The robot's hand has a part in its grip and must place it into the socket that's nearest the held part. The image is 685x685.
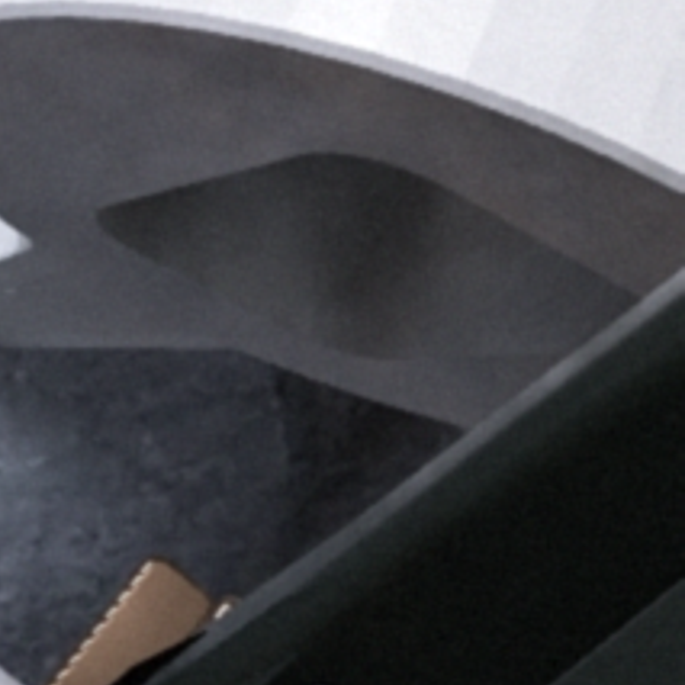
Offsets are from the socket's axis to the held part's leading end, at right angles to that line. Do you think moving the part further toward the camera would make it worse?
Yes
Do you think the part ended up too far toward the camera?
Yes
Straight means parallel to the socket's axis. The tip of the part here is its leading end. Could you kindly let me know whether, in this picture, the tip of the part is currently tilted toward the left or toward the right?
The tip is tilted toward the right.
